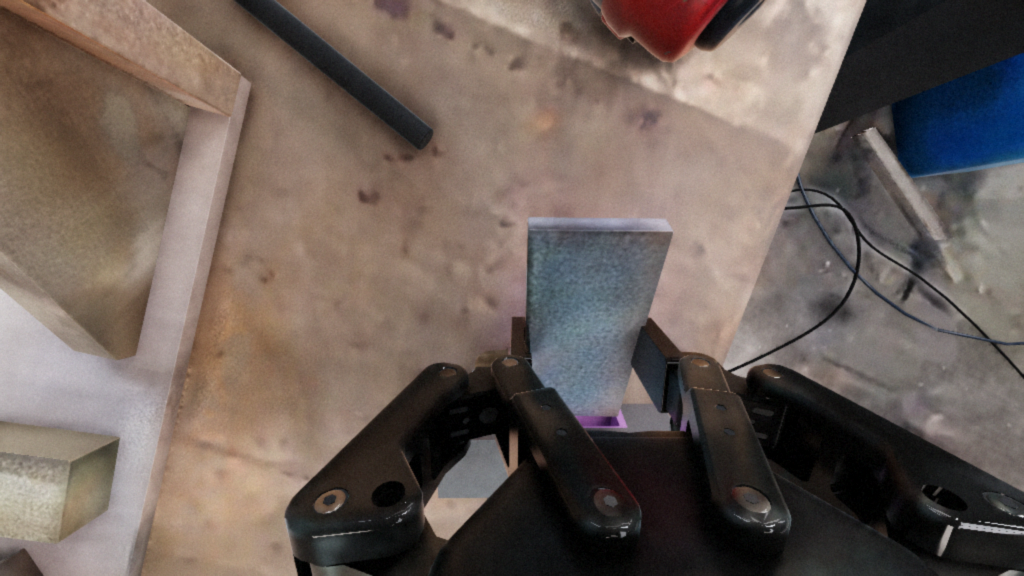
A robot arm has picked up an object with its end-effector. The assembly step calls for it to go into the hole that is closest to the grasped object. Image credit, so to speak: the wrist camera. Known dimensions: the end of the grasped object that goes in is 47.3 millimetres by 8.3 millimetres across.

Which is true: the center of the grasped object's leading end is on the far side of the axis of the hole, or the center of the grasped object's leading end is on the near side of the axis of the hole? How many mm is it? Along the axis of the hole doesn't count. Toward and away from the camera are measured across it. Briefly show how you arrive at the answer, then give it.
Leading end at [569, 409], hole at [568, 418]
Gap along the axis ≈ 6.0 mm
Pushed straight in, it lands at [568, 418]
Its miss has a component of 0.3 px to the near side
Scale that way ≈ 1.44 px/mm
Offset = 0.3 / 1.44 = 0.2 mm
Final answer: Near side, 0.2 mm
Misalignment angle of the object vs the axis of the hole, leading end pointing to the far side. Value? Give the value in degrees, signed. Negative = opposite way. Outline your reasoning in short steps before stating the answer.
If it were straight, the object would be seen about 46° from end-on
It's seen about 33° from end-on
Its back end leans 46 - 33 = 13° to the near side, so its leading end points to the far side
Final answer: 13
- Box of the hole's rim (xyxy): [519, 409, 620, 426]
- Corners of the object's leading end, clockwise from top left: [523, 402], [614, 402], [618, 416], [523, 416]
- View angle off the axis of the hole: 45 deg
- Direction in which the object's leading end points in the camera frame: [0.00, 0.76, 0.65]
